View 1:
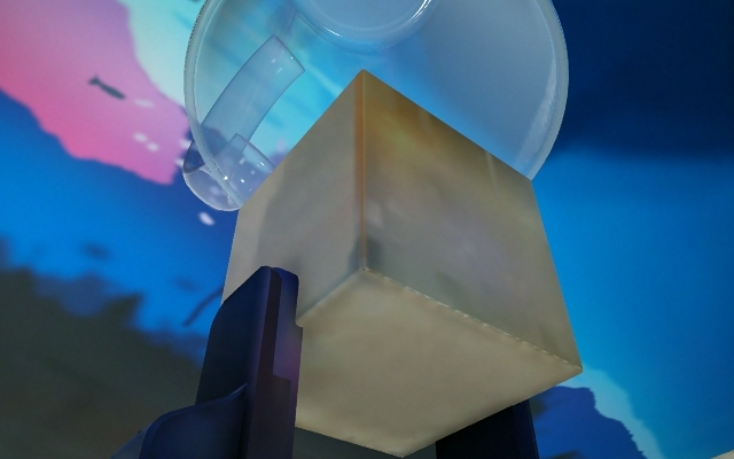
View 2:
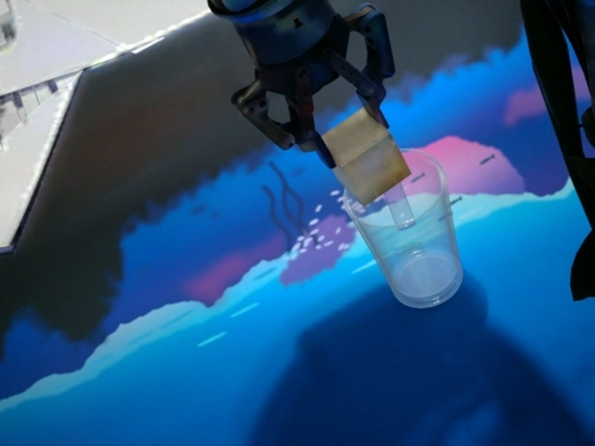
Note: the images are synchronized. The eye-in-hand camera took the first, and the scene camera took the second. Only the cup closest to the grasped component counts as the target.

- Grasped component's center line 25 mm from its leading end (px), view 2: [363, 157]
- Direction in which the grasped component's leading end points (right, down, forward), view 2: [0.40, 0.67, 0.62]
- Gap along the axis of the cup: 10.5 mm
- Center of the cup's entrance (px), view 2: [393, 186]
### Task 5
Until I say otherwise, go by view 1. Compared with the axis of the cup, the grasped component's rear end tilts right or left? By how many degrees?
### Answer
1 deg left
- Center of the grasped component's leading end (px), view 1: [381, 194]
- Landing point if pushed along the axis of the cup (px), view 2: [377, 185]
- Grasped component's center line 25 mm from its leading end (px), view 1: [384, 277]
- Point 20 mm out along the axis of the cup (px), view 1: [380, 164]
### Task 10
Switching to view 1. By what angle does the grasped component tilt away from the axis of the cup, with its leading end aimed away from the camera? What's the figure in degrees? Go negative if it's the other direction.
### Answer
-8
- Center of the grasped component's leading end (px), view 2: [374, 177]
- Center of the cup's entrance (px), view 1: [377, 117]
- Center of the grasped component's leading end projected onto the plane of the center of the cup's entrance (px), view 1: [379, 170]
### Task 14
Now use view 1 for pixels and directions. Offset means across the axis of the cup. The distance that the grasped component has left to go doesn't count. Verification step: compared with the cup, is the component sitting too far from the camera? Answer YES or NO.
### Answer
YES
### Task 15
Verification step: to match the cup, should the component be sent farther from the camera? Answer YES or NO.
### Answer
NO
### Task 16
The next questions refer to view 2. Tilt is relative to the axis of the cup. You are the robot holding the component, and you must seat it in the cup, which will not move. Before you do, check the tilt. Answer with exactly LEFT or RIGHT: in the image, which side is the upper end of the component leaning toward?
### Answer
LEFT
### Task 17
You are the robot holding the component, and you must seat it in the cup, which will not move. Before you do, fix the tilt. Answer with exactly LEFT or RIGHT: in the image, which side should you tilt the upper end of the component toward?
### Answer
RIGHT
